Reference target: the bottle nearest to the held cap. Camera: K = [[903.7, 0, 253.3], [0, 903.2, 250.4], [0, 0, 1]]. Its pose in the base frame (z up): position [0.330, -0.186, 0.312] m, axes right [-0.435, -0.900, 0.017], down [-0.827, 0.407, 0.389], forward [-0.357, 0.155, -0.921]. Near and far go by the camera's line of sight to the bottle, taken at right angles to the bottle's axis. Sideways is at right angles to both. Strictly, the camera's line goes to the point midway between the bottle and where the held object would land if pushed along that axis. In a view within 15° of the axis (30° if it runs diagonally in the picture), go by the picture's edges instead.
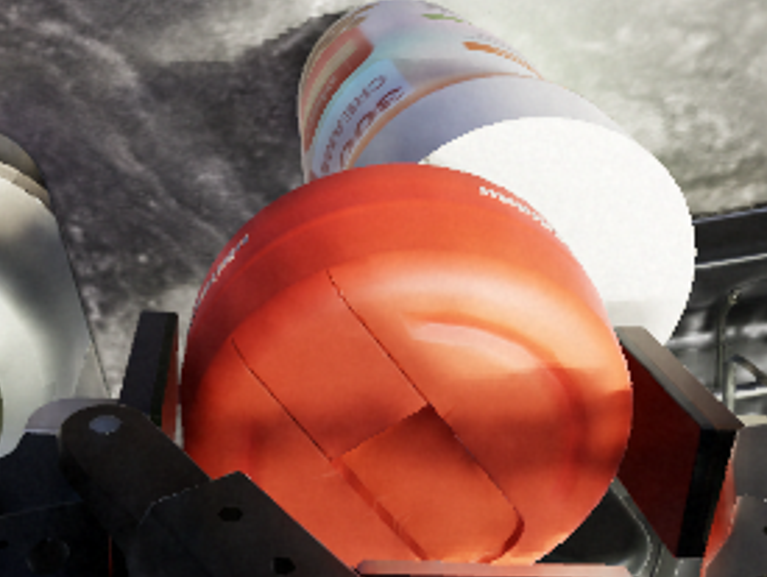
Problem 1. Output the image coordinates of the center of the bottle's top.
(518, 289)
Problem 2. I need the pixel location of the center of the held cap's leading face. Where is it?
(382, 345)
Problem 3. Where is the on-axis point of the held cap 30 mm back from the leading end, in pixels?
(407, 455)
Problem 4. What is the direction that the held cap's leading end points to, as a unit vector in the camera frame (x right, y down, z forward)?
[-0.01, -0.49, 0.87]
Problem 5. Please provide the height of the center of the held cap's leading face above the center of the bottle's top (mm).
7.0 mm
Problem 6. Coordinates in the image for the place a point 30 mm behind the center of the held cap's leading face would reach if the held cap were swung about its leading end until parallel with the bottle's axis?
(410, 437)
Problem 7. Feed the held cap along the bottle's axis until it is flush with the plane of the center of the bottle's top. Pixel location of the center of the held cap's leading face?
(377, 328)
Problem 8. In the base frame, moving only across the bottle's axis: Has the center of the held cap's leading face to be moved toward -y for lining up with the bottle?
Yes
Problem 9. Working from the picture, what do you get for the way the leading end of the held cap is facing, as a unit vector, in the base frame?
[0.10, -0.06, -0.99]
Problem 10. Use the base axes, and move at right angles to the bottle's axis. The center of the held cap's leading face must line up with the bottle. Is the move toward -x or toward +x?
-x
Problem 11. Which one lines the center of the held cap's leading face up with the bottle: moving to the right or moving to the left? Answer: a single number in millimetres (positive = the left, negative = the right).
-27.6
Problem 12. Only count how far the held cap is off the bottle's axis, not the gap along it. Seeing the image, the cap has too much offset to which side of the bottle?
The left
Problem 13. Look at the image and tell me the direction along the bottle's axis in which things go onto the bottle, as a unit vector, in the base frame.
[0.00, 0.00, -1.00]
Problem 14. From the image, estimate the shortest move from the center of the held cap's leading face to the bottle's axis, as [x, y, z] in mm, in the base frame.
[-4.3, -27.7, 0.0]
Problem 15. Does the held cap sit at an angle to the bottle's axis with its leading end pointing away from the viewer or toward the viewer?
Toward
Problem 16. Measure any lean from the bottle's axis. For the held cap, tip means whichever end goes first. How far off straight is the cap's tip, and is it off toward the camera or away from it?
6°, toward the camera
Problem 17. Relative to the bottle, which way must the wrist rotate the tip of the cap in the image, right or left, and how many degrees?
Left, 3 degrees
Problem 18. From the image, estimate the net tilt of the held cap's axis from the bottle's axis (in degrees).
7°
